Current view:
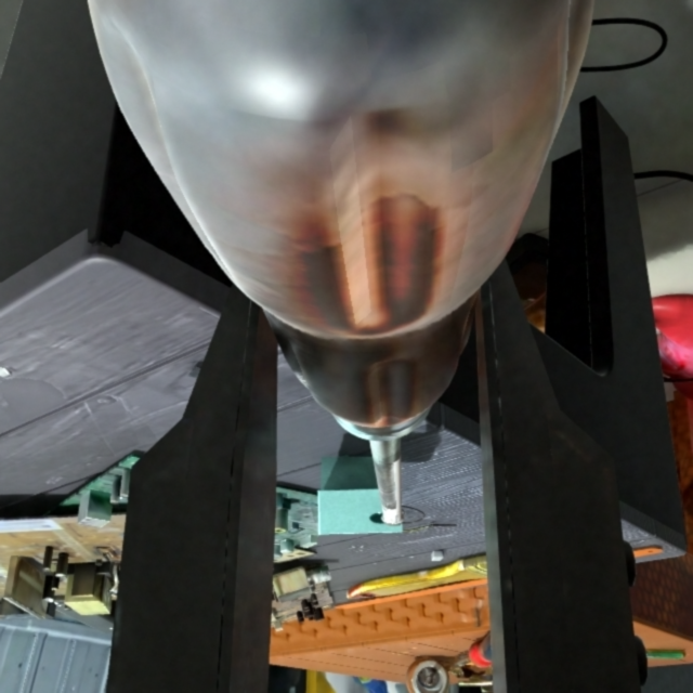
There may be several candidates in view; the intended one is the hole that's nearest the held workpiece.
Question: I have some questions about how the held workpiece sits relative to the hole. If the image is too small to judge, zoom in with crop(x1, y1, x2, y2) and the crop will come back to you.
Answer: crop(340, 460, 450, 570)
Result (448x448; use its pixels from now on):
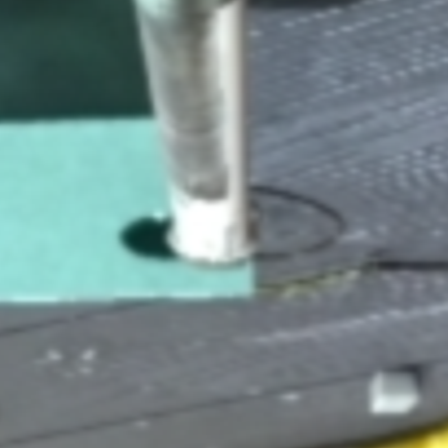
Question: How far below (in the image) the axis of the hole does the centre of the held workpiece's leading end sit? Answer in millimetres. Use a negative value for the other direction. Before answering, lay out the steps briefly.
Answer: Leading end at (217, 265), hole at (166, 237)
Gap along the axis ≈ 3.0 mm
Pushed straight in, it lands at (215, 265)
Its miss has a component of 28.4 px down in the image
Scale that way ≈ 9.81 px/mm
Offset = 28.4 / 9.81 = 2.9 mm
So: 2.9
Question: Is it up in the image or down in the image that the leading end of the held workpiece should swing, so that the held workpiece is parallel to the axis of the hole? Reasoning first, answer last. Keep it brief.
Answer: Leading end at (217, 265)
50 mm back along its center line: (210, 203)
If it were straight, that would be at (244, 262)
The difference has a component of 58.9 px up in the image
At about 11.44 px/mm, that's 58.9 / 11.44 = 5.1 mm
Its back end leans asin(5.1 / 50) = 6° that way, so its leading end points down in the image
So: up
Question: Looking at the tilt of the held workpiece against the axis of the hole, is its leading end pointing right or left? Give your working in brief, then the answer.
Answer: Leading end at (217, 265)
50 mm back along its center line: (210, 203)
If it were straight, that would be at (244, 262)
The difference has a component of 32.8 px left
At about 11.11 px/mm, that's 32.8 / 11.11 = 3.0 mm
Its back end leans asin(3.0 / 50) = 3° that way, so its leading end points right
So: right
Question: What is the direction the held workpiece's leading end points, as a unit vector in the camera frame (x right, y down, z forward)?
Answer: [0.06, 0.31, 0.95]
